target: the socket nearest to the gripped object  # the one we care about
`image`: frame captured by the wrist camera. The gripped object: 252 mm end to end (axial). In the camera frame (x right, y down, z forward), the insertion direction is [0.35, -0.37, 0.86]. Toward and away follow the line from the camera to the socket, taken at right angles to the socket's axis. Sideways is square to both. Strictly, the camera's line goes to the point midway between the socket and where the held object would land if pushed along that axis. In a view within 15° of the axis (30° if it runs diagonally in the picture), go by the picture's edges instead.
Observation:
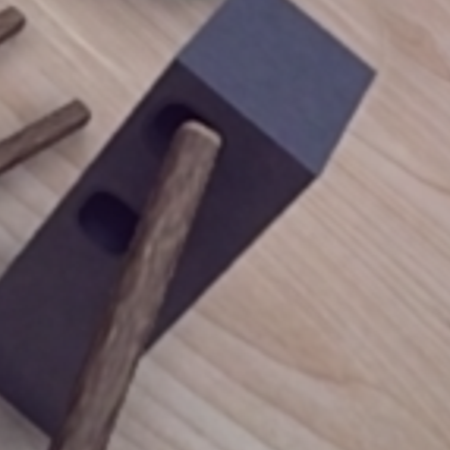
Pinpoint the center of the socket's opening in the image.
(182, 137)
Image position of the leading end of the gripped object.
(197, 138)
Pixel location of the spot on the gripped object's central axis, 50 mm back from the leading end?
(95, 398)
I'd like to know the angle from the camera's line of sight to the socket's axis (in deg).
39 degrees
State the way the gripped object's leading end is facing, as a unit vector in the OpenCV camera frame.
[0.24, -0.57, 0.79]
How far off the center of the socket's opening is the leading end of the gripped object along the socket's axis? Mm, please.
6 mm
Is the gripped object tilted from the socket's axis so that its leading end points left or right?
left
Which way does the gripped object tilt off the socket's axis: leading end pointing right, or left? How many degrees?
left, 12 degrees
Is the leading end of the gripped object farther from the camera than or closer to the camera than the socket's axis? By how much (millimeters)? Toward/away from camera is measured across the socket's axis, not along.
closer, 7 mm
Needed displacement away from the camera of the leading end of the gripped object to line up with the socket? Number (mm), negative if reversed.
7
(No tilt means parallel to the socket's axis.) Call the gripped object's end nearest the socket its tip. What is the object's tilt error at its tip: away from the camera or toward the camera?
The tip is off by 7° toward the camera.
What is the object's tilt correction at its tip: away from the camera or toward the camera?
The tip needs 7° away from the camera.
